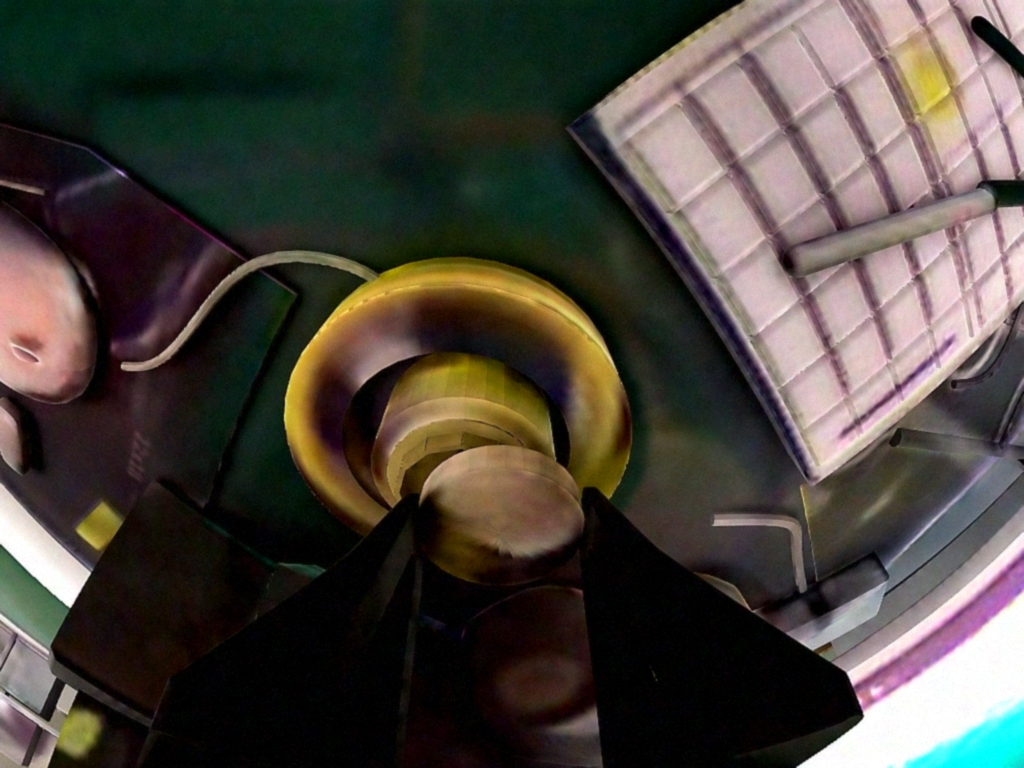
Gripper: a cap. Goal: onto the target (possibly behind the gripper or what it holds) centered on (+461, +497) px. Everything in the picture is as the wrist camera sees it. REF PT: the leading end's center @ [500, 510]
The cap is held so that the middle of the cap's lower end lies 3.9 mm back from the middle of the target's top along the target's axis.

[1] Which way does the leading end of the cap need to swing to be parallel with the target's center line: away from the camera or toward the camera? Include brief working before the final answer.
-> If it were straight, the cap would be seen about 46° from end-on
It's seen about 43° from end-on
Its tail end leans 46 - 43 = 3° toward the camera, so its leading end points away from the camera
Final answer: Toward

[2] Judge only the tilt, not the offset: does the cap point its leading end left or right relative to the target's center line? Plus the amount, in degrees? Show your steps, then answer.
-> Leading end at [500, 510]
10 mm back along its center line: [500, 539]
If it were straight, that would be at [500, 540]
The difference has a component of 0.2 px left
At about 4.31 px/mm, that's 0.2 / 4.31 = 0.0 mm
Its tail end leans asin(0.0 / 10) = 0° that way
Final answer: 0°
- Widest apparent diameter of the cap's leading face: 160 px
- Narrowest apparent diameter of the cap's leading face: 116 px
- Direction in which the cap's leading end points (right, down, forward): [-0.02, -0.47, 0.88]
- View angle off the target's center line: 45°
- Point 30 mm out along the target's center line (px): [452, 595]
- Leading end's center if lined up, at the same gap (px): [460, 508]
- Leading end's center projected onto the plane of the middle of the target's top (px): [500, 498]
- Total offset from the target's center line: 10.0 mm
